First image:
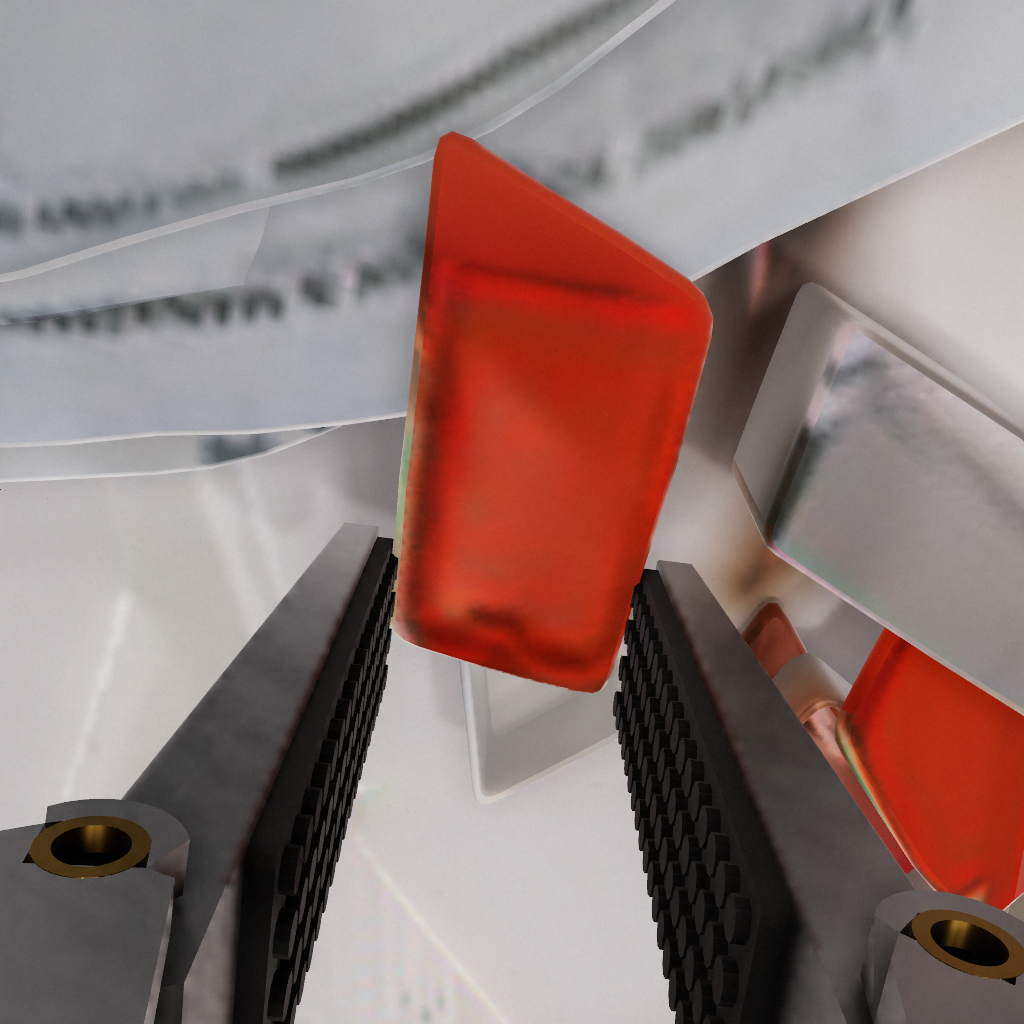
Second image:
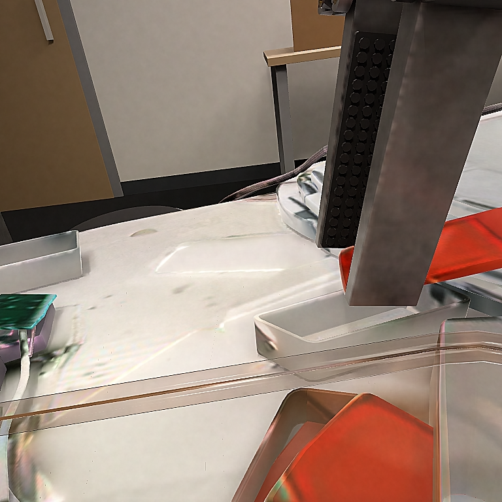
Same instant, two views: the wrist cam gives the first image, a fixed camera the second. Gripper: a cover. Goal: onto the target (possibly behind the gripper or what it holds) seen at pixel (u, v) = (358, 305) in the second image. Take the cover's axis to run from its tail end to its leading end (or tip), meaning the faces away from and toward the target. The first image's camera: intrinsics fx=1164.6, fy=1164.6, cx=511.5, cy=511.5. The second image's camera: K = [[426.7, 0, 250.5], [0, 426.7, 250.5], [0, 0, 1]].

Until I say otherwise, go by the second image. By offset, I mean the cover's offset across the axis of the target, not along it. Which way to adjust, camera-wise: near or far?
Near.
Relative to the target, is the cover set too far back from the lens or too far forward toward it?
Too far back from the lens, 14.3 mm.
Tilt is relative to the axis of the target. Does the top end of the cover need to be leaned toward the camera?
No
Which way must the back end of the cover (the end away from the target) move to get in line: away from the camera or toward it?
Away from the camera
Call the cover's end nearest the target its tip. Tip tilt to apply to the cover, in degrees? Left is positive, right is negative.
+6°
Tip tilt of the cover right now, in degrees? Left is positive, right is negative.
-6°
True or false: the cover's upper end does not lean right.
true
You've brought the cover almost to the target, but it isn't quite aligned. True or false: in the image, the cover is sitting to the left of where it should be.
False
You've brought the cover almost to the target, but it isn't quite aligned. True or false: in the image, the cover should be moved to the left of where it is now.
True
